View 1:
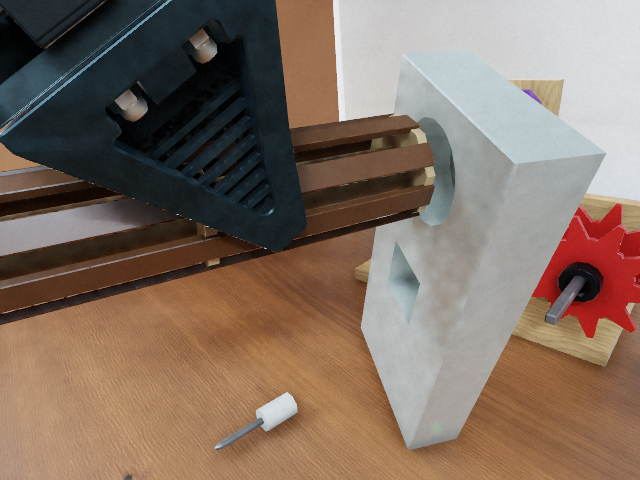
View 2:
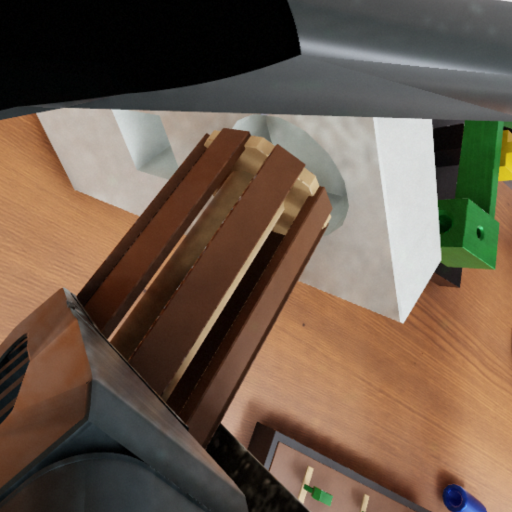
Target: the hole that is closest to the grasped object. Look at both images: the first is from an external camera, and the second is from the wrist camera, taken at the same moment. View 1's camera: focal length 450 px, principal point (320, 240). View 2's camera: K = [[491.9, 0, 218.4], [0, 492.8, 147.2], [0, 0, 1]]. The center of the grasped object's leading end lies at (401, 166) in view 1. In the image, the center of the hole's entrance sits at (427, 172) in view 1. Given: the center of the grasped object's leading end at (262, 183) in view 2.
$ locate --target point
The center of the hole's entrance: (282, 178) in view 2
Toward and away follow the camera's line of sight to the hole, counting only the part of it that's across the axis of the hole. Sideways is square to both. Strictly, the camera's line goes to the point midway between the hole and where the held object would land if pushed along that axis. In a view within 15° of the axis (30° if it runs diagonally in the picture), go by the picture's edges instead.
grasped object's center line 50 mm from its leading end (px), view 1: (291, 189)
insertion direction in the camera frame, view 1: [0.97, -0.14, 0.20]
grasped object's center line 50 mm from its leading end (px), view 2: (161, 334)
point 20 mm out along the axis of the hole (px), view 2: (242, 217)
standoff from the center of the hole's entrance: 9.6 mm
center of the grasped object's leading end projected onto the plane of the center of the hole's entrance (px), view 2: (281, 165)
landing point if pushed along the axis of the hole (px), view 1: (422, 164)

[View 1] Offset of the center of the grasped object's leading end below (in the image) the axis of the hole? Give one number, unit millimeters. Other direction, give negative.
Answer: -3.6

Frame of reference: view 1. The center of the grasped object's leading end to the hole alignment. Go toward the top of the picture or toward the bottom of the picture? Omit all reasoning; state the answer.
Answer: down

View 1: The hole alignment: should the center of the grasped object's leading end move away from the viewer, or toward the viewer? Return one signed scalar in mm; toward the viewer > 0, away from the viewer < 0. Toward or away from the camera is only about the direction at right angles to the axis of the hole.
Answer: 3.6

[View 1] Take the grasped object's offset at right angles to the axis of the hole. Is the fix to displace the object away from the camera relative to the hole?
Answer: No

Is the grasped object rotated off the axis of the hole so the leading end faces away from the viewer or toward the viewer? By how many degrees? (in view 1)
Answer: away, 12 deg

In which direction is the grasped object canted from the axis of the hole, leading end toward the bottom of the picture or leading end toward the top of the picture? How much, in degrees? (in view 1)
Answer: up, 4 deg

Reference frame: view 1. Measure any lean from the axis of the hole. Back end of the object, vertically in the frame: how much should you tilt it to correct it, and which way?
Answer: 4°, up
